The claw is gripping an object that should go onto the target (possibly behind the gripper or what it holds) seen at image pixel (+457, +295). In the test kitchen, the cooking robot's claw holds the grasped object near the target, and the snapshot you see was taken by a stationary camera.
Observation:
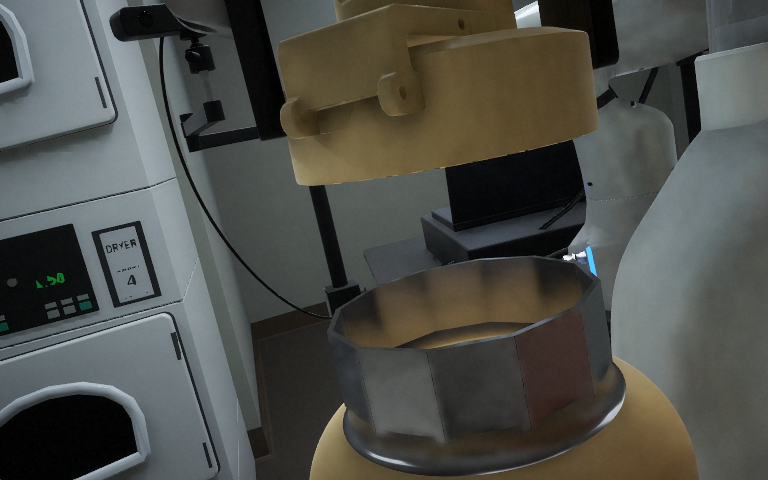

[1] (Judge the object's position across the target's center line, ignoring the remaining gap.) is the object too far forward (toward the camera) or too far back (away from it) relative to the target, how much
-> too far back, 5.8 mm

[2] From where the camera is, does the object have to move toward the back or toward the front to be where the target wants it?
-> front

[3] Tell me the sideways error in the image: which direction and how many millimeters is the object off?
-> Right, 3.2 mm

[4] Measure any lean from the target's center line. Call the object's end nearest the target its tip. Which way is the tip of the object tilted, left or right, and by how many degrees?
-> Left, 2 degrees

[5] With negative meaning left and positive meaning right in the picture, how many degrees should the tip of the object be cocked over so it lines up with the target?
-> 2°
